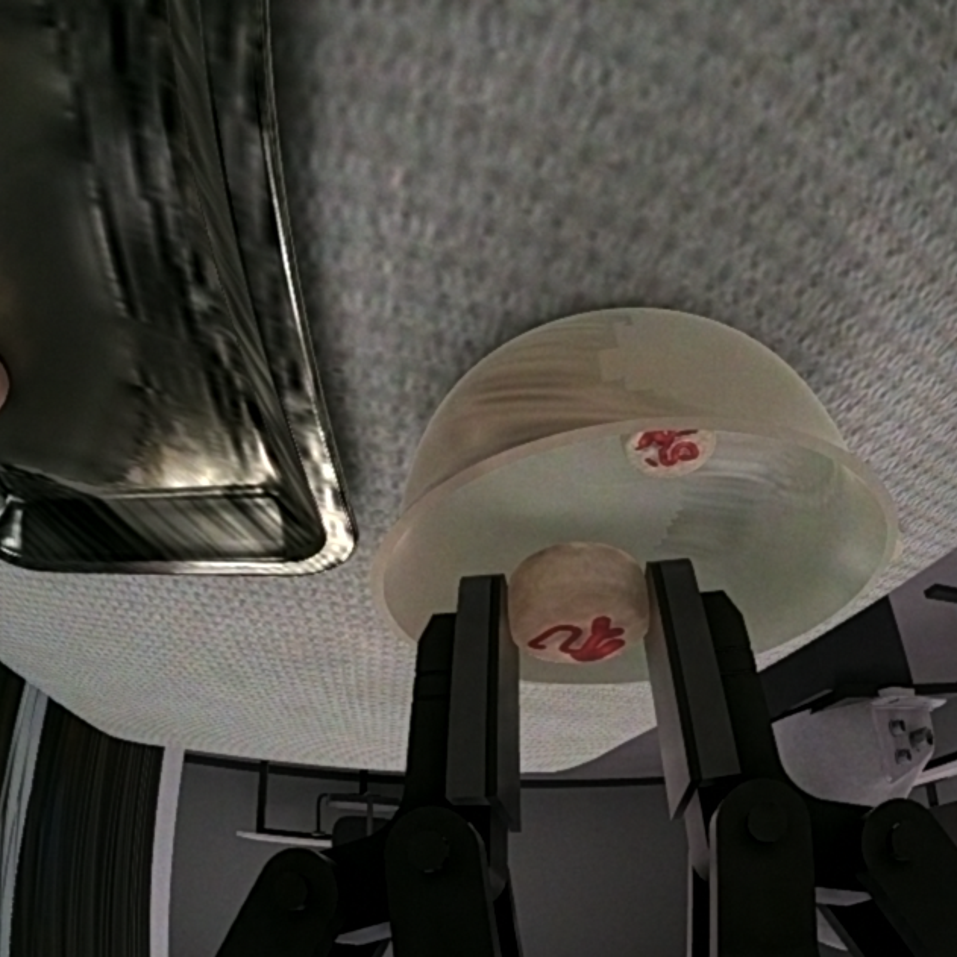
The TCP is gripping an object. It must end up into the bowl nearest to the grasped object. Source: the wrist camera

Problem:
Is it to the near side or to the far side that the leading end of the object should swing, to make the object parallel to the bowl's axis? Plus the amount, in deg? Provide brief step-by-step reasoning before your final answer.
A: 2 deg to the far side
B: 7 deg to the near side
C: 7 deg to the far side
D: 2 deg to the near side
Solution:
Leading end at (576, 581)
10 mm back along its center line: (580, 629)
If it were straight, that would be at (580, 632)
The difference has a component of 3.0 px to the near side
At about 2.36 px/mm, that's 3.0 / 2.36 = 1.3 mm
Its rear end leans asin(1.3 / 10) = 7° that way, so its leading end points to the far side
=> B

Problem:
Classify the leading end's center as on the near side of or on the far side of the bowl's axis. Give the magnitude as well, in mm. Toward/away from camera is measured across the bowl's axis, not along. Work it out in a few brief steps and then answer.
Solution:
Leading end at (576, 581), bowl at (641, 605)
Gap along the axis ≈ 7.7 mm
Pushed straight in, it lands at (573, 544)
Its miss has a component of 67.6 px to the near side
Scale that way ≈ 2.29 px/mm
Offset = 67.6 / 2.29 = 29.5 mm
=> Near side, 29.5 mm
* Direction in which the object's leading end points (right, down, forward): [-0.05, -0.81, 0.58]
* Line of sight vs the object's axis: 54 deg
